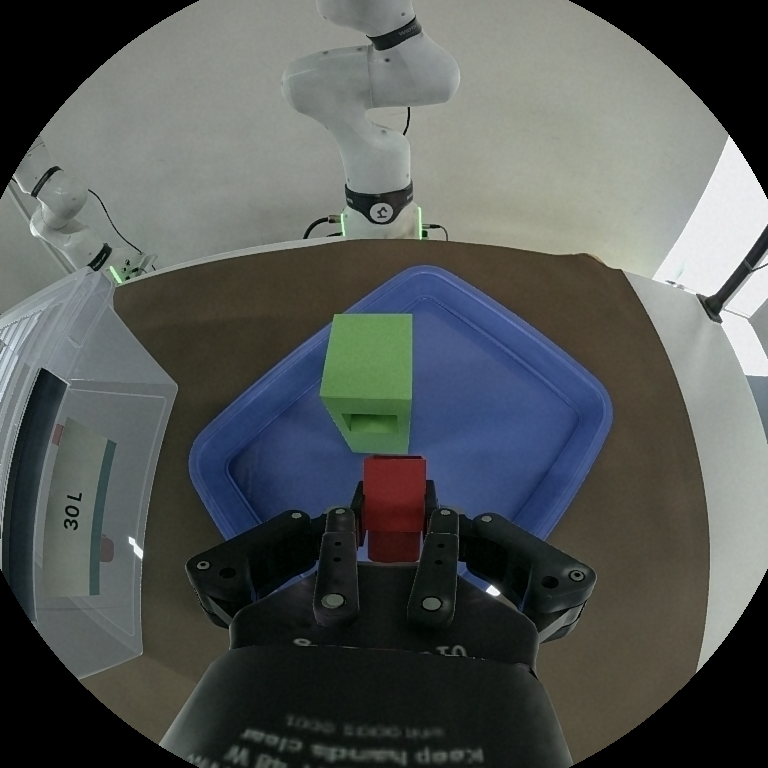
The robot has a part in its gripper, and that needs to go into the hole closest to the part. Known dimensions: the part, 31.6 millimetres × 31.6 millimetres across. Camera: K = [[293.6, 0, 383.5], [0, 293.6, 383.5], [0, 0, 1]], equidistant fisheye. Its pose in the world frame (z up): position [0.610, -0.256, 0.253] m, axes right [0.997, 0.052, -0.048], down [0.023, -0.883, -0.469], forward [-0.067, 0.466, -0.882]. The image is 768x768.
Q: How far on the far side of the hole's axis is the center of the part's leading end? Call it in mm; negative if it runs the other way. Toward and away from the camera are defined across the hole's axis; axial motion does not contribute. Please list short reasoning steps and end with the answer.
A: Leading end at [396, 457], hole at [371, 424]
Gap along the axis ≈ 24.4 mm
Pushed straight in, it lands at [397, 416]
Its miss has a component of 9.2 px towards the camera
Scale that way ≈ 0.58 px/mm
Offset = 9.2 / 0.58 = 15.9 mm
Answer: -15.9

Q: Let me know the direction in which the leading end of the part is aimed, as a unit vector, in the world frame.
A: [-0.02, 0.95, 0.30]

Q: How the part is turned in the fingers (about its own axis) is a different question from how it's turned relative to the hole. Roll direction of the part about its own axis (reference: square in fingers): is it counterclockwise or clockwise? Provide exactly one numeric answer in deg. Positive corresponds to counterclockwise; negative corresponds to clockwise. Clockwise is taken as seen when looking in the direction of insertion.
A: 2

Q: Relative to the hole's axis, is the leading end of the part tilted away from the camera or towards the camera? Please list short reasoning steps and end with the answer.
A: If it were straight, the part would be seen about 76° from end-on
It's seen about 94° from end-on
Its back end leans 94 - 76 = 18° away from the camera, so its leading end points towards the camera
Answer: towards

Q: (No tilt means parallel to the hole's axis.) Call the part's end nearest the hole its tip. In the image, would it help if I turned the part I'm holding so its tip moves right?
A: Yes

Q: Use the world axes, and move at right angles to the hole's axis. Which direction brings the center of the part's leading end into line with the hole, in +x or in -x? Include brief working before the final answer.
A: Move right ≈ -15.6 mm, along [1.00, 0.00, -0.07]
Move away from the camera ≈ 15.8 mm, along [-0.07, 0.00, -1.00]
x: -15.6 × 1.0 + 15.8 × -0.07 = -16.7 mm
Answer: -x

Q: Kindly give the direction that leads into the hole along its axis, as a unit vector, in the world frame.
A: [0.00, 1.00, 0.00]

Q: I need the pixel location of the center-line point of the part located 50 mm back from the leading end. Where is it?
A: [394, 542]

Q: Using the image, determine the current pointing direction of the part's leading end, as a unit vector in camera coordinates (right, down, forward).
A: [0.02, -0.98, 0.18]

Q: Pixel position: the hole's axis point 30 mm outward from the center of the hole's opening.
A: [368, 470]

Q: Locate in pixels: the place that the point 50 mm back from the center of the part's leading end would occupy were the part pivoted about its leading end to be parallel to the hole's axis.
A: [392, 548]
